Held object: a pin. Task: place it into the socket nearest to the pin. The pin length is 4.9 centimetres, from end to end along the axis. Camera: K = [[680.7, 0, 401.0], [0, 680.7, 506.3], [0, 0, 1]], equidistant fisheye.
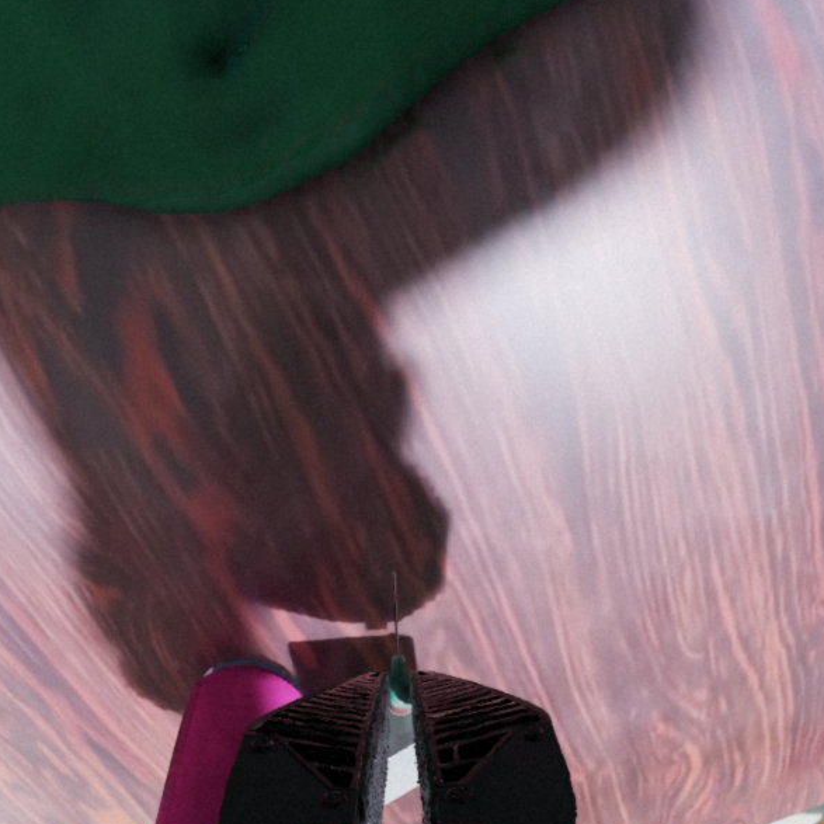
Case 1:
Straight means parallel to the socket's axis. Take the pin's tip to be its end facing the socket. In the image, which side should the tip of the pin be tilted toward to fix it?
Right
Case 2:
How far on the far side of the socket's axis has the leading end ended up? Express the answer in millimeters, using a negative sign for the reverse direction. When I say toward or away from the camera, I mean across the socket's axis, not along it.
2.8
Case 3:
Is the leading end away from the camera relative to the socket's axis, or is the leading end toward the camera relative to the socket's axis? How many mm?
Away, 2.8 mm
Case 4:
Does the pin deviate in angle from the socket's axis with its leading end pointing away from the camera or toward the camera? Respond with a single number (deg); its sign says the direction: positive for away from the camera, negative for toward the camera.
-12
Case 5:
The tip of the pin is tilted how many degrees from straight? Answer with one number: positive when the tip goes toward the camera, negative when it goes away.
+12°
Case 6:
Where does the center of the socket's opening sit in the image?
(399, 720)
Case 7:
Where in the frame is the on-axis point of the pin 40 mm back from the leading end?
(394, 600)
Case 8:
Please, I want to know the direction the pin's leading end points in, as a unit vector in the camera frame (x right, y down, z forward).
[0.04, 0.82, 0.57]
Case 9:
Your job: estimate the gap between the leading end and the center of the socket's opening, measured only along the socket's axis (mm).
2.9 mm
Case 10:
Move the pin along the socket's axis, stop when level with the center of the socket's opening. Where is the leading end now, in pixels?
(401, 710)
